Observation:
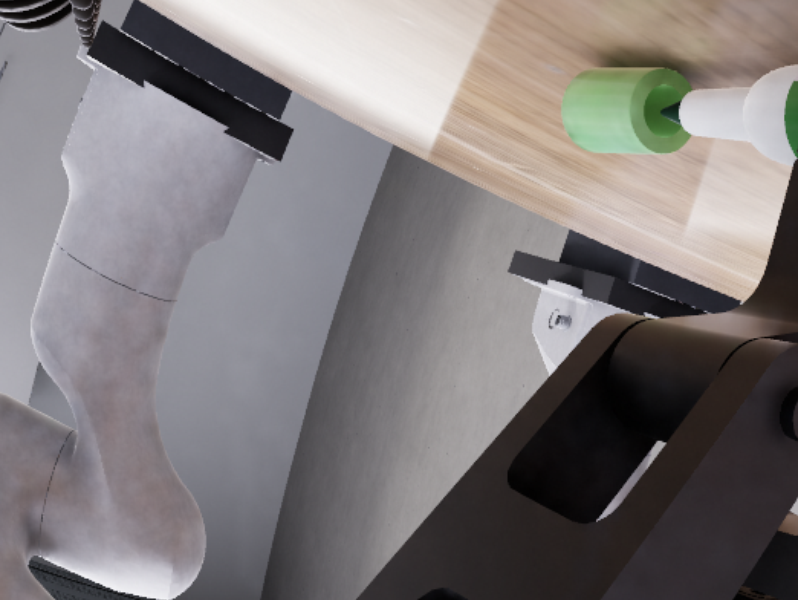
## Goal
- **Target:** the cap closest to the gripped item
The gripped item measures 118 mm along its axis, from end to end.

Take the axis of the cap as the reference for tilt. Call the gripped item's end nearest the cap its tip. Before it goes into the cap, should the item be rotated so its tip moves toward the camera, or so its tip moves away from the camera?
It should be rotated so its tip moves away from the camera.
